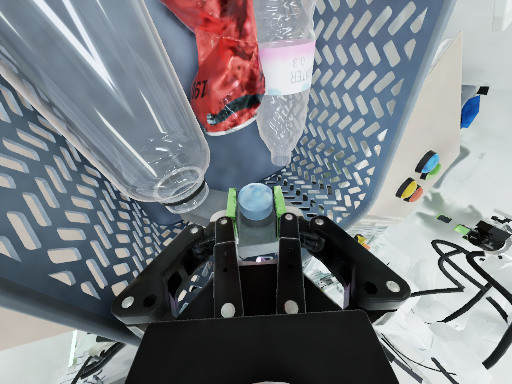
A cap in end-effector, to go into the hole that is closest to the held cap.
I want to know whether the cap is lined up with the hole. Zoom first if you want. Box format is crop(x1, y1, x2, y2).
crop(210, 170, 310, 270)
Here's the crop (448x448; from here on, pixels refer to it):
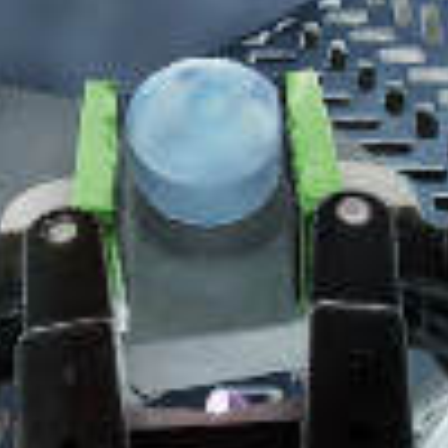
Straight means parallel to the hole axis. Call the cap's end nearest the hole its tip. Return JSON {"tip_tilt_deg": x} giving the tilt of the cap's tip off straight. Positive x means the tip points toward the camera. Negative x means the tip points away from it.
{"tip_tilt_deg": -12}
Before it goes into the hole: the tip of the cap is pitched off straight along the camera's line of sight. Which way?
Away from the lens
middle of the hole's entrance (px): (212, 196)
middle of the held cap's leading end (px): (208, 165)
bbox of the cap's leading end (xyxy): [136, 108, 279, 228]
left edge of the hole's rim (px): (131, 208)
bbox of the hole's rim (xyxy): [131, 140, 294, 262]
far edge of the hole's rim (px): (204, 141)
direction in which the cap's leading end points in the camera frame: [0.02, 0.62, 0.79]
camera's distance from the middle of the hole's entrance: 17.7 cm
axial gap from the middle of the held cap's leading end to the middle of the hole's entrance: 9.7 mm
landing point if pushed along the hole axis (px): (212, 197)
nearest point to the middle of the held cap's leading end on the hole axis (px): (207, 164)
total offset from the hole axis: 0.2 mm
